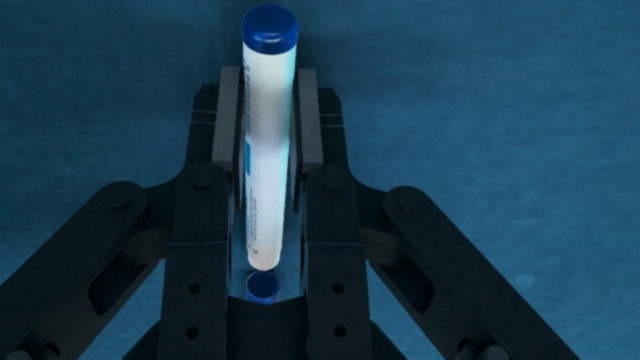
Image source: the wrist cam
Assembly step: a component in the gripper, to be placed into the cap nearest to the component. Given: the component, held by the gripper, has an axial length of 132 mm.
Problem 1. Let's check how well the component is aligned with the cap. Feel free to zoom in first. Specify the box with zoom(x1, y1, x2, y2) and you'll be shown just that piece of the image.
zoom(200, 220, 310, 330)
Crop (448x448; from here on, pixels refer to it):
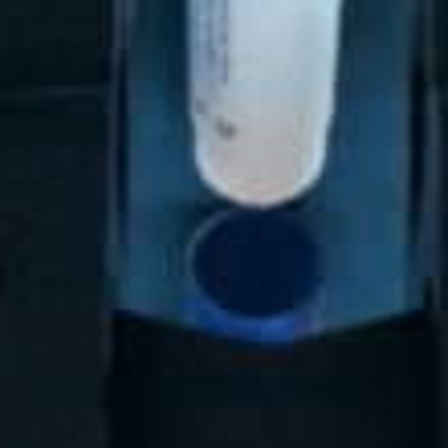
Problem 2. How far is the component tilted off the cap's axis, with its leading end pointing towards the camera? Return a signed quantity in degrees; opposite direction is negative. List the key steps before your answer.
Leading end at [258, 204]
30 mm back along its center line: [262, 53]
If it were straight, that would be at [264, 27]
The difference has a component of 25.6 px nearer to the camera
At about 8.14 px/mm, that's 25.6 / 8.14 = 3.1 mm
Its rear end leans asin(3.1 / 30) = 6° that way, so its leading end points further from the camera
=> -6
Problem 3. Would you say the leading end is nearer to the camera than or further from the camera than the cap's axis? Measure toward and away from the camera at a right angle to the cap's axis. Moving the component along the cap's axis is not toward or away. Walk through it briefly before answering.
Leading end at [258, 204], cap at [256, 262]
Gap along the axis ≈ 7.5 mm
Pushed straight in, it lands at [257, 244]
Its miss has a component of 18.5 px further from the camera
Scale that way ≈ 7.84 px/mm
Offset = 18.5 / 7.84 = 2.4 mm
=> further
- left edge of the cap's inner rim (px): [191, 261]
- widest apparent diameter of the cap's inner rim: 128 px
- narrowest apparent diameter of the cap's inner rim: 108 px
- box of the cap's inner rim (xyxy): [192, 209, 319, 317]
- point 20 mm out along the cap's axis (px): [259, 153]
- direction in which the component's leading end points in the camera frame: [-0.09, 0.61, 0.79]
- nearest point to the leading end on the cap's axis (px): [257, 223]
